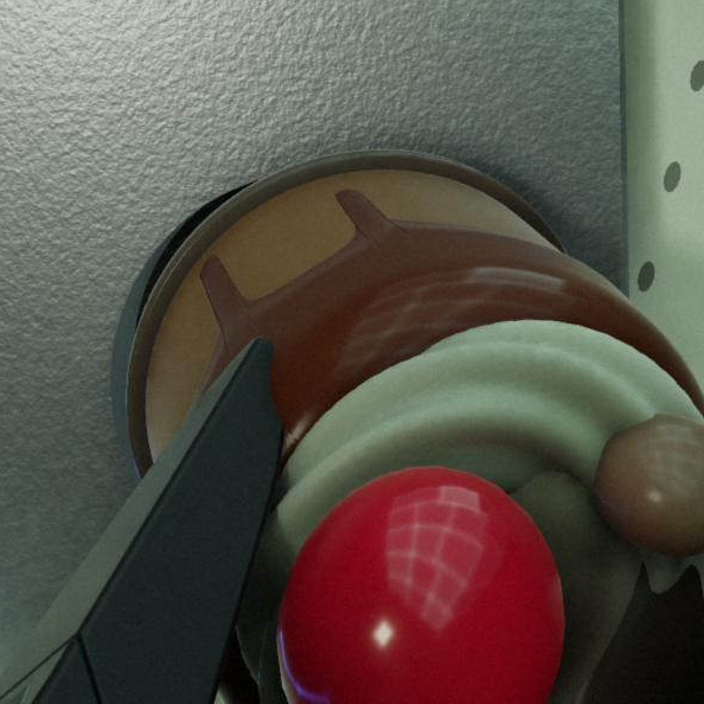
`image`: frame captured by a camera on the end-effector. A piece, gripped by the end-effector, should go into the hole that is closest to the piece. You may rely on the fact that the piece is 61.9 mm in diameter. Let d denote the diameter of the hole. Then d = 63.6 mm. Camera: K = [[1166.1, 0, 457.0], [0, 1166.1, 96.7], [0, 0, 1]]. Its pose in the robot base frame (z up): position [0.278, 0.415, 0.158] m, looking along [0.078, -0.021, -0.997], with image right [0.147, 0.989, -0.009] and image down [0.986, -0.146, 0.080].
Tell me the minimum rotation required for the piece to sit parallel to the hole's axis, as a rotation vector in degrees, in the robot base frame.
[18, -6, 0]
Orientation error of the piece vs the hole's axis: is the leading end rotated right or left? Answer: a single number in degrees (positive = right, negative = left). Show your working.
Leading end at (368, 376)
50 mm back along its center line: (496, 567)
If it were straight, that would be at (321, 553)
The difference has a component of 173.6 px right
At about 10.96 px/mm, that's 173.6 / 10.96 = 15.8 mm
Its rear end leans asin(15.8 / 50) = 18° that way, so its leading end points left
So: -18
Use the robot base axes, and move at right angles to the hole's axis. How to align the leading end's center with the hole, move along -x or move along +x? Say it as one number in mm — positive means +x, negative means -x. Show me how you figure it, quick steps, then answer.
Move right ≈ -4.8 mm, along [0.44, 0.90, 0.00]
Move to the far side ≈ 7.9 mm, along [0.90, -0.44, 0.00]
x: -4.8 × 0.44 + 7.9 × 0.9 = 5.0 mm
So: 5.0
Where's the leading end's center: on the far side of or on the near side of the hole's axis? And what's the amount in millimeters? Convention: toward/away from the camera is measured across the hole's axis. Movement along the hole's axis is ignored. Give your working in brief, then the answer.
Leading end at (368, 376), hole at (329, 386)
Gap along the axis ≈ 14.1 mm
Pushed straight in, it lands at (376, 345)
Its miss has a component of 53.3 px to the near side
Scale that way ≈ 6.74 px/mm
Offset = 53.3 / 6.74 = 7.9 mm
So: 7.9 mm to the near side
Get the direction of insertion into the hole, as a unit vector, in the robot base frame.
[0.00, 0.00, -1.00]
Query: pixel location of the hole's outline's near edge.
(395, 178)
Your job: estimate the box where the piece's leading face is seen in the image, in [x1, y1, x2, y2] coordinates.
[125, 147, 582, 596]
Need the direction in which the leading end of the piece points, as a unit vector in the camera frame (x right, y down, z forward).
[-0.31, -0.13, 0.94]
